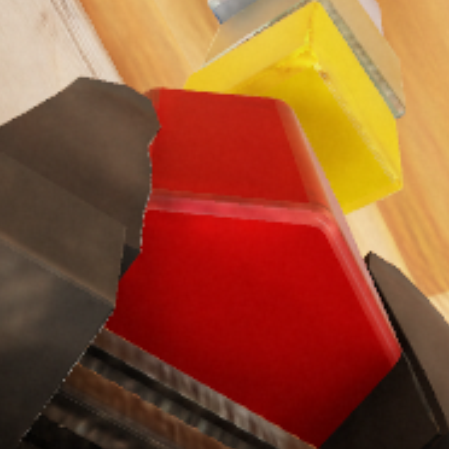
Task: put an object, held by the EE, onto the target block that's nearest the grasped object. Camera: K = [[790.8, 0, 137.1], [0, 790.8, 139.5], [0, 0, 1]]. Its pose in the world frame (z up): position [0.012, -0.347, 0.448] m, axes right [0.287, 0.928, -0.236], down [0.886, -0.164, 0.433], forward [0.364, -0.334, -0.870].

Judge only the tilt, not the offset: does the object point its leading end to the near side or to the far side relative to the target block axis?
Far side

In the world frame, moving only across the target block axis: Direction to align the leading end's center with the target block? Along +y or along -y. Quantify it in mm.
11 mm +y

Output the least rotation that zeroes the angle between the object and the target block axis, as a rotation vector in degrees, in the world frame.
[12, 3, 0]

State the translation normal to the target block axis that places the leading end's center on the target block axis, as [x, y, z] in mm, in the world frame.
[-0.8, 11.4, 0.0]

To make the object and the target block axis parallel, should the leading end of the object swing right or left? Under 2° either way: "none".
Right

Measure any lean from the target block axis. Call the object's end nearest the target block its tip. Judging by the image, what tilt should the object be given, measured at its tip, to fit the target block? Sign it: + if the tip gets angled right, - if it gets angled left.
8.8°

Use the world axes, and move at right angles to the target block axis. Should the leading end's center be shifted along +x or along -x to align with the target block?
-x

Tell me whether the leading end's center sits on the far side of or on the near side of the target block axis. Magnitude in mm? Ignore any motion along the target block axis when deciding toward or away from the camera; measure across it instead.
6 mm to the far side

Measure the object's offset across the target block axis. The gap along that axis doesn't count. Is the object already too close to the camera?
No

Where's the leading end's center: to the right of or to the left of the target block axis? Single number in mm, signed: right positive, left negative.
-10

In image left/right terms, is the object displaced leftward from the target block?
Yes
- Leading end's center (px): [205, 203]
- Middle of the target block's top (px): [278, 163]
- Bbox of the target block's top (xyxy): [156, 48, 406, 263]
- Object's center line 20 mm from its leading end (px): [207, 264]
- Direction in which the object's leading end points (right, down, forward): [0.06, -0.34, 0.94]
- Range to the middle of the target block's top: 13.2 cm
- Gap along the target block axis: 9 mm
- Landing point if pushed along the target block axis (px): [213, 178]
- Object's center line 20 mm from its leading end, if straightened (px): [181, 276]
